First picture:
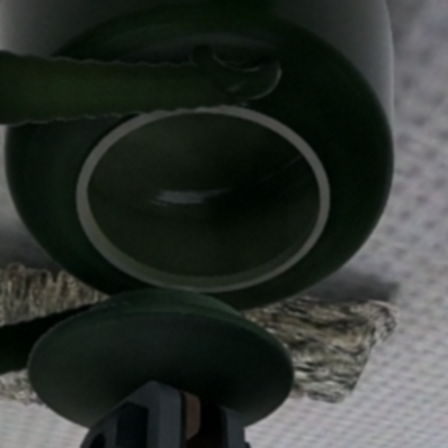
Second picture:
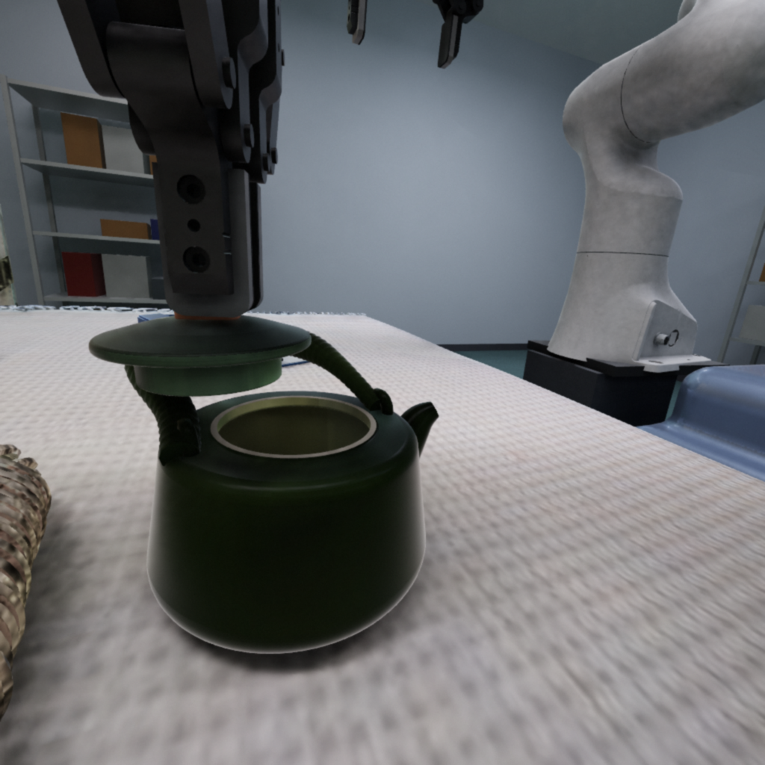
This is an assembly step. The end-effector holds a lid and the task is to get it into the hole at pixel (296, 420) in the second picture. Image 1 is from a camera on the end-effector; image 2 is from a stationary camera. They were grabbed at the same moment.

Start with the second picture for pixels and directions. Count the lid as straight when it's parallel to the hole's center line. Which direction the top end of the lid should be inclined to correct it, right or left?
It should be inclined to the right.

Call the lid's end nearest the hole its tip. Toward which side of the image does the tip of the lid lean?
Right

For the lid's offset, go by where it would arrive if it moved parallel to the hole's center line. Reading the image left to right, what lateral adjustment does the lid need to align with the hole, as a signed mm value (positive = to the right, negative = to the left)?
+26 mm

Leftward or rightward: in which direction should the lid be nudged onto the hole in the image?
Rightward

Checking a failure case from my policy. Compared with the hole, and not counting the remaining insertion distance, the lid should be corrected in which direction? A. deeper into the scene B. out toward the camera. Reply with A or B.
A

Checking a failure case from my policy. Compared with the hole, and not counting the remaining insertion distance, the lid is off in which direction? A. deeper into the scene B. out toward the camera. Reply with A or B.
B

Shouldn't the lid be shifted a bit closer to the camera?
No
